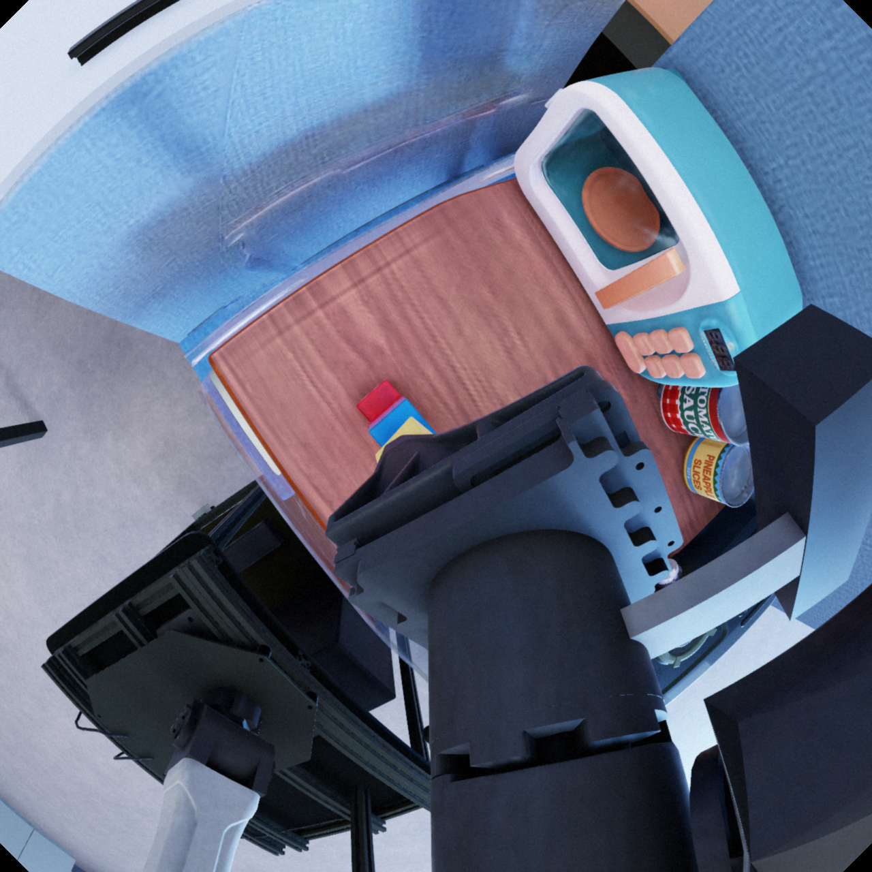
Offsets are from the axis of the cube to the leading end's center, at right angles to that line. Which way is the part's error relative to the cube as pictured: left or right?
Right

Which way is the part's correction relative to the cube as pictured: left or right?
Left

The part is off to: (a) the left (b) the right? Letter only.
b

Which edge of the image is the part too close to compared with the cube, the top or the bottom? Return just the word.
bottom

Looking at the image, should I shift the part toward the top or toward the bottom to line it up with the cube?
Shift it toward the top of the image.

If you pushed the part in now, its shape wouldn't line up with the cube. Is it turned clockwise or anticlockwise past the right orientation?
It's turned anticlockwise past it.

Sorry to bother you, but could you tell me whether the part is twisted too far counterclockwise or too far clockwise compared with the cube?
Counterclockwise
